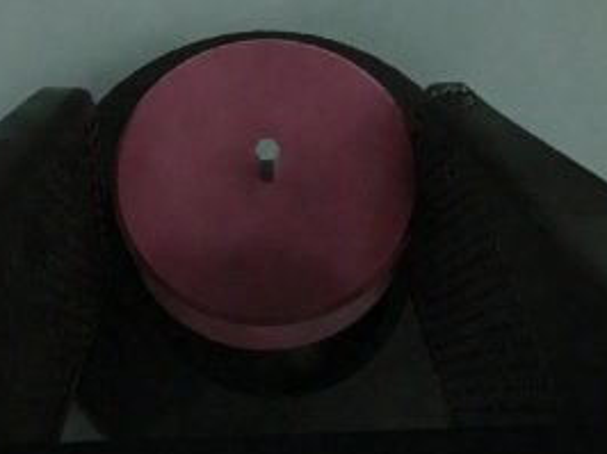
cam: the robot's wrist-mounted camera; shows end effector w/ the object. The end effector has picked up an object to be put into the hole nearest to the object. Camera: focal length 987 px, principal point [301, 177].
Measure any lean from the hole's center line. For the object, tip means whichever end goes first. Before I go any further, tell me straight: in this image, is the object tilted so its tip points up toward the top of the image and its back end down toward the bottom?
No

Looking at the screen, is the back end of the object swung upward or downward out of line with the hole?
upward

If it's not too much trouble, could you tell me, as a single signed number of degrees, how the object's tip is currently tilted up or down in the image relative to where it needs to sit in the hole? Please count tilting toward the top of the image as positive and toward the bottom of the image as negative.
-12°

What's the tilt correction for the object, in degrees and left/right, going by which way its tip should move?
8° left

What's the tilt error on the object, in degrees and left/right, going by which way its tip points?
8° right

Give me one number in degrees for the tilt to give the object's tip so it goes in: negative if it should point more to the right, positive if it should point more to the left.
+8°

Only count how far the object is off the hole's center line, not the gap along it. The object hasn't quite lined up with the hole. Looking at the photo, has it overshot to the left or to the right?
It has overshot to the left.

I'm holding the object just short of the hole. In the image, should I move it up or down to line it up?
down

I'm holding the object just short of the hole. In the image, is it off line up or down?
up
